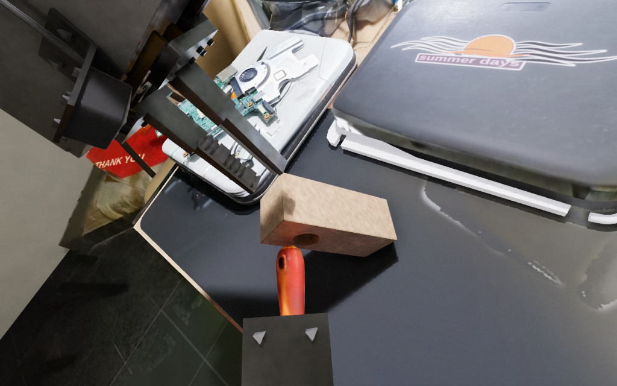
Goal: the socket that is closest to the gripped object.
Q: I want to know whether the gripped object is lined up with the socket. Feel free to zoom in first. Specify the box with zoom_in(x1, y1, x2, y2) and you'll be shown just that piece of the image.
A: zoom_in(220, 210, 340, 330)
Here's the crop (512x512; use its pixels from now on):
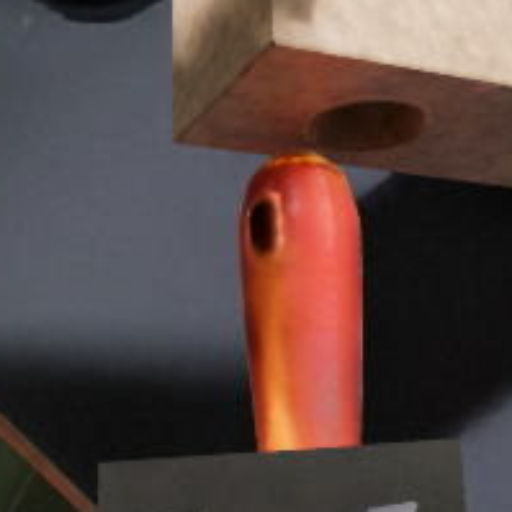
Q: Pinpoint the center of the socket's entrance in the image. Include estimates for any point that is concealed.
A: [367, 127]
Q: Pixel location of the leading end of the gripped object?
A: [295, 155]
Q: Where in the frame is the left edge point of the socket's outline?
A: [304, 132]
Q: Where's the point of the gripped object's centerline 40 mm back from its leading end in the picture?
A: [307, 400]
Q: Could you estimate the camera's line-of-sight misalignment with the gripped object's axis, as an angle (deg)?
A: 74°
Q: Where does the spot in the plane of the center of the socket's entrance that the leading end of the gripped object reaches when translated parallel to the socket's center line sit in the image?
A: [294, 128]
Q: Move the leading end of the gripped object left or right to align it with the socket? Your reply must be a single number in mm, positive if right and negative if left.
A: 13.0
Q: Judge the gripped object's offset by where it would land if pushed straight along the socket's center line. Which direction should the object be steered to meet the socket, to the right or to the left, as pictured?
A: It should be steered to the right.
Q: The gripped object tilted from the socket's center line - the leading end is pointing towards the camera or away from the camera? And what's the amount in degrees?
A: Towards, 6°
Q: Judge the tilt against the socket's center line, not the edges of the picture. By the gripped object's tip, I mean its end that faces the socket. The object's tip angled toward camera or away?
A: toward
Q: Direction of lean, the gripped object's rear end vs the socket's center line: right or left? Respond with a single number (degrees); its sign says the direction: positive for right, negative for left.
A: 0
